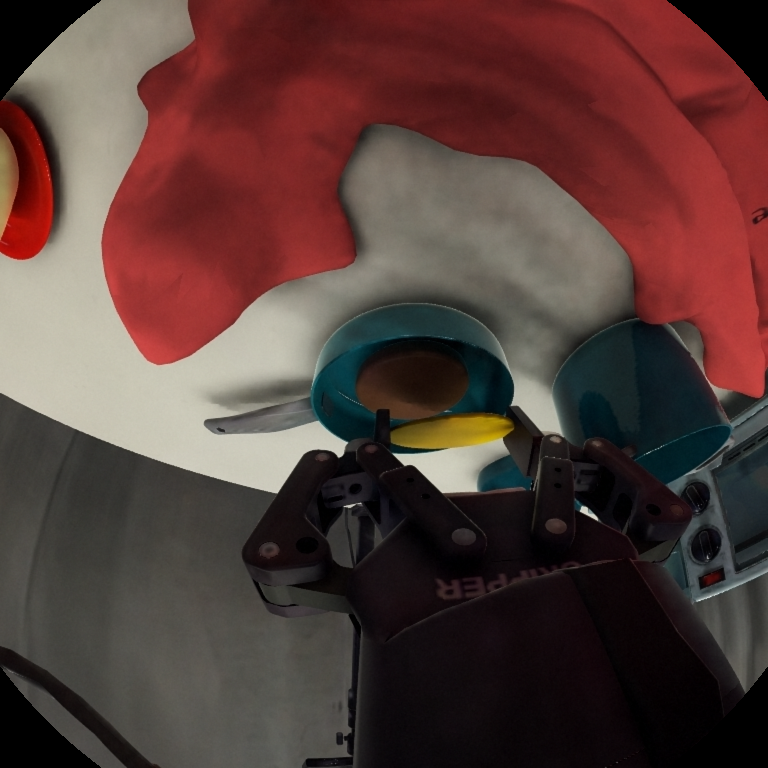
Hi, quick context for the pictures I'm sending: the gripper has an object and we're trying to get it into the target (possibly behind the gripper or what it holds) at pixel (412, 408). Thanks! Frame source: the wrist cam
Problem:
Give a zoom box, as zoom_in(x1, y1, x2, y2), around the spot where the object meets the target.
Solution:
zoom_in(328, 190, 768, 630)
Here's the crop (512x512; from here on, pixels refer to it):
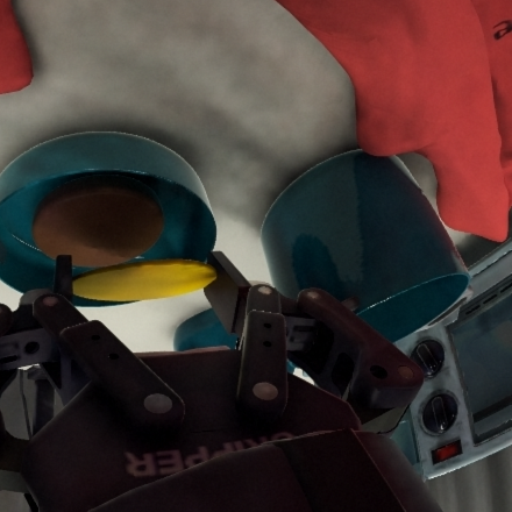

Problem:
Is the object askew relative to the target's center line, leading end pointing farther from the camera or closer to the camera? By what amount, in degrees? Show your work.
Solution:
Leading end at [142, 280]
10 mm back along its center line: [143, 303]
If it were straight, that would be at [144, 301]
The difference has a component of 2.5 px farther from the camera
At about 0.99 px/mm, that's 2.5 / 0.99 = 2.5 mm
Its tail end leans asin(2.5 / 10) = 14° that way, so its leading end points closer to the camera
So: 14° closer

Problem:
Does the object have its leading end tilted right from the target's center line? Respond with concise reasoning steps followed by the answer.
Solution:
Leading end at [142, 280]
10 mm back along its center line: [143, 303]
If it were straight, that would be at [144, 301]
The difference has a component of 0.7 px left
At about 2.33 px/mm, that's 0.7 / 2.33 = 0.3 mm
Its tail end leans asin(0.3 / 10) = 2° that way, so its leading end points right
So: yes

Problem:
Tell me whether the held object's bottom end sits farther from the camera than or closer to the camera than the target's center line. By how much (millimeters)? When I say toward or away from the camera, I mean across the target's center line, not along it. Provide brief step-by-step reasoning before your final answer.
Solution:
Leading end at [142, 280], target at [98, 254]
Gap along the axis ≈ 18.4 mm
Pushed straight in, it lands at [137, 246]
Its miss has a component of 4.6 px closer to the camera
Scale that way ≈ 1.17 px/mm
Offset = 4.6 / 1.17 = 3.9 mm
So: 3.9 mm closer

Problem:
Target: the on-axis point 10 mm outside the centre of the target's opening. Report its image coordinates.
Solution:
[99, 272]

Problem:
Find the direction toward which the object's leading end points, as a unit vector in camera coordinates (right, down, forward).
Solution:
[-0.01, -0.92, 0.38]

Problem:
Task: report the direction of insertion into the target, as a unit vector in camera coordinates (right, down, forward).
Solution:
[0.00, -0.80, 0.60]
